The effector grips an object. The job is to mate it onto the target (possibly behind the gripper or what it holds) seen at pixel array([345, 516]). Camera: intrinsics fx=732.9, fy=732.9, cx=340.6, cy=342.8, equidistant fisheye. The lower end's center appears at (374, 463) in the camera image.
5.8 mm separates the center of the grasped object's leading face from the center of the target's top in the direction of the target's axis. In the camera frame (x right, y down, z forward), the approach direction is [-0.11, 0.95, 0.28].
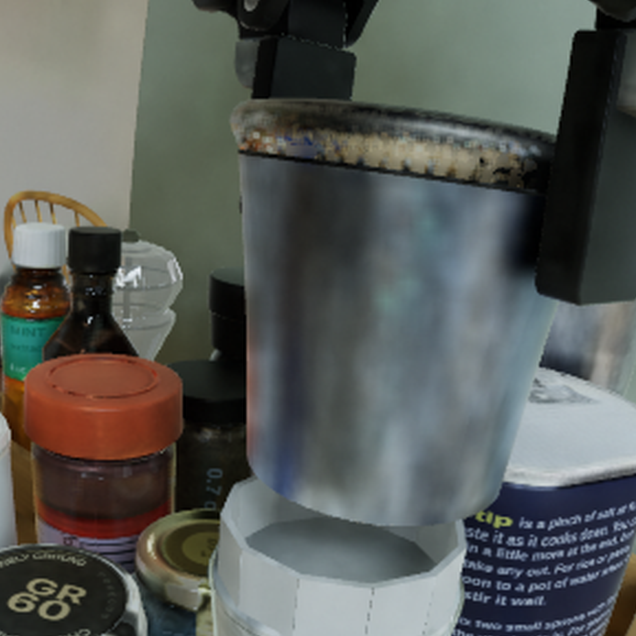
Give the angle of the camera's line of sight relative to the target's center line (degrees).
60

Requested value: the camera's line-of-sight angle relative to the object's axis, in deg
66

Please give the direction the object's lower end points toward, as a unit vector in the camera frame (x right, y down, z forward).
[-0.12, 0.96, 0.26]

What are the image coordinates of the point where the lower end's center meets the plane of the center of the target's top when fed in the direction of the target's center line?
(370, 490)

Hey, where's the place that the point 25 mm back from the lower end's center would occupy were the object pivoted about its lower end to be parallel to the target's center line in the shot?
(392, 336)

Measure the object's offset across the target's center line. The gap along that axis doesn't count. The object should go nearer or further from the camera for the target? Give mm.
Nearer, 11.3 mm.

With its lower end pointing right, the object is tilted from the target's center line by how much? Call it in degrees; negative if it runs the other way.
0

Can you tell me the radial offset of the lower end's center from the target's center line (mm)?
11.9
